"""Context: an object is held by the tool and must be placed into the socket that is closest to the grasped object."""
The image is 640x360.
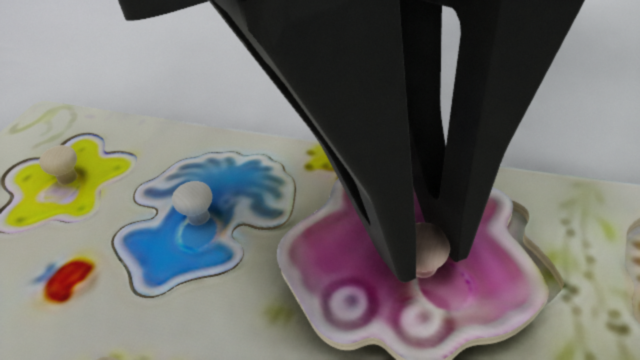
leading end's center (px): [408, 264]
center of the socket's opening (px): [432, 255]
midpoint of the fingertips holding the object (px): [423, 259]
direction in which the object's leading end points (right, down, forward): [0.12, 0.63, 0.77]
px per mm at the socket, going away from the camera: 2.7
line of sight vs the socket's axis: 42°
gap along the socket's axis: 9.9 mm
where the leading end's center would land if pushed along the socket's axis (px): [409, 289]
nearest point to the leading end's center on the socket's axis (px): [432, 230]
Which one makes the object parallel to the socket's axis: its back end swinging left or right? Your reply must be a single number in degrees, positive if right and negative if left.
-1
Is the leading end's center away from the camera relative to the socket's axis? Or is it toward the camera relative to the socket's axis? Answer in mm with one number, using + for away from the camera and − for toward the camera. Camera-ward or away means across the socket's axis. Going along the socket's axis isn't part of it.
-11.8
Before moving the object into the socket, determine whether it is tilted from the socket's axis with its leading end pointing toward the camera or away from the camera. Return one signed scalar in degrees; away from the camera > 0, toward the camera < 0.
10
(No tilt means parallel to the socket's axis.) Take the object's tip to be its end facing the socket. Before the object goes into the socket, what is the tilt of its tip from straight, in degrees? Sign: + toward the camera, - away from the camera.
-10°
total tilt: 10°
